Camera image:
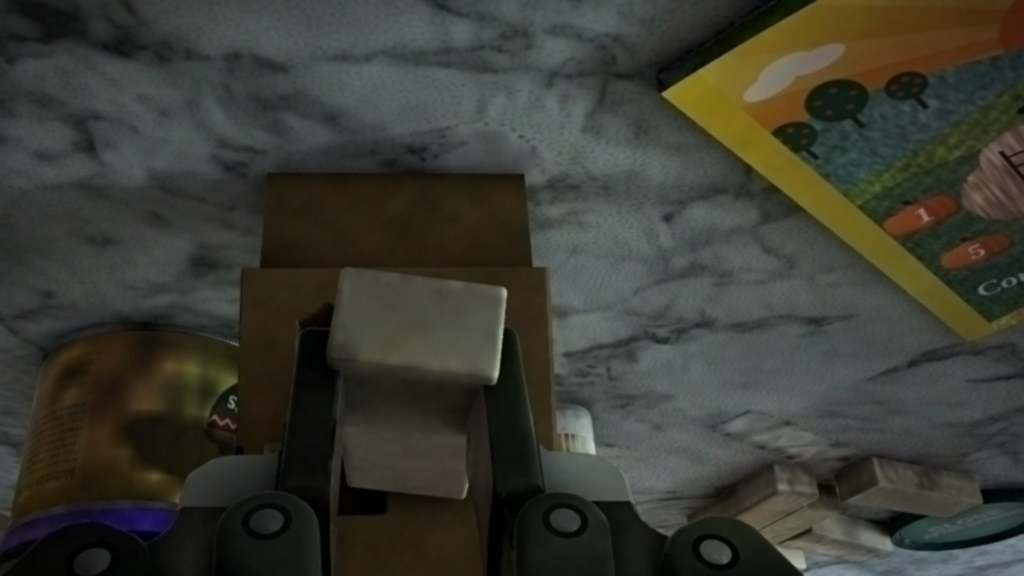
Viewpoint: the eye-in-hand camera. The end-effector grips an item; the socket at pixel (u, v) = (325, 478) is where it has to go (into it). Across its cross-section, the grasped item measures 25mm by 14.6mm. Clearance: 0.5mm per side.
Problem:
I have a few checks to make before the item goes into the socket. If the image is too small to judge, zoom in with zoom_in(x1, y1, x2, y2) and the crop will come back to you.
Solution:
zoom_in(100, 76, 600, 576)
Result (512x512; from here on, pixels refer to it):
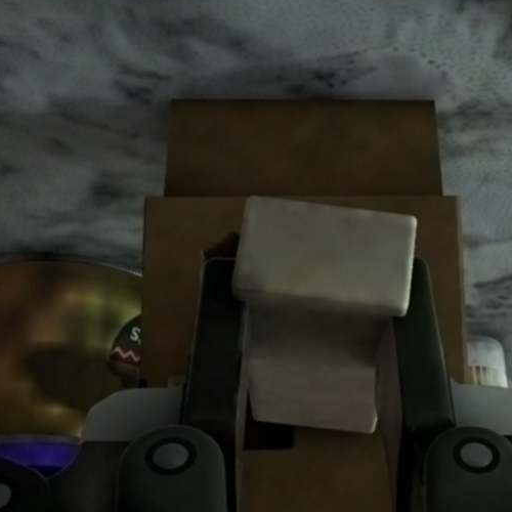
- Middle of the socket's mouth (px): [230, 412]
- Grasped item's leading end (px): [317, 393]
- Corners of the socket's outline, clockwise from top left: [168, 376], [293, 373], [293, 448], [166, 452]
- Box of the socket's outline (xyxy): [166, 373, 293, 452]
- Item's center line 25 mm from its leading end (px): [320, 357]
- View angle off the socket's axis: 5.6 deg
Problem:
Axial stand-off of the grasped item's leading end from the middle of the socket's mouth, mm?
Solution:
Unclear from nearly end-on: about 0 to 8 mm. A side view would settle it.
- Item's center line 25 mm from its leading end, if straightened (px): [318, 383]
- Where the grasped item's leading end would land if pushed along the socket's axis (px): [317, 394]
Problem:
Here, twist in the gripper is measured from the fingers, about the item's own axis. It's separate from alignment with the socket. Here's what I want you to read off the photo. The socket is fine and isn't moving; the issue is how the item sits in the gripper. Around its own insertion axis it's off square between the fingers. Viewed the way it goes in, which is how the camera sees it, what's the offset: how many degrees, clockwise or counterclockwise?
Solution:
7.0 degrees clockwise
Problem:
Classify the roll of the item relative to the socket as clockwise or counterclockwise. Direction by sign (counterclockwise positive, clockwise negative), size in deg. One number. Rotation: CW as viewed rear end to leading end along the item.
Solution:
-8.2
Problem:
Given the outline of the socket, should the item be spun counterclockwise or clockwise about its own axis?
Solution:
Counterclockwise
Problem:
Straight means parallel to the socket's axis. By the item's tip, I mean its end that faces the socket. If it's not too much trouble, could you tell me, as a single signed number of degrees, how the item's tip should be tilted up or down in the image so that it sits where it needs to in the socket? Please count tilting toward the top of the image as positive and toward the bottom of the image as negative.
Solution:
+11.2°
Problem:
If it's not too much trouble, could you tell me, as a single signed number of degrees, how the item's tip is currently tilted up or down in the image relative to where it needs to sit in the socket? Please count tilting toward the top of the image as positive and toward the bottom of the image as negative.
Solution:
-11.2°
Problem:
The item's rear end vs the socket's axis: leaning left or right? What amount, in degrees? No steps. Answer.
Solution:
0.3 deg right
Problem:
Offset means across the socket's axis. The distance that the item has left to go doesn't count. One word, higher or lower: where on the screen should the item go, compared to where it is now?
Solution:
lower
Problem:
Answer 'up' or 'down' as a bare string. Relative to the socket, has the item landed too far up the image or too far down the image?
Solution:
up
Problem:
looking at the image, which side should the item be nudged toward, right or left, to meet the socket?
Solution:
left
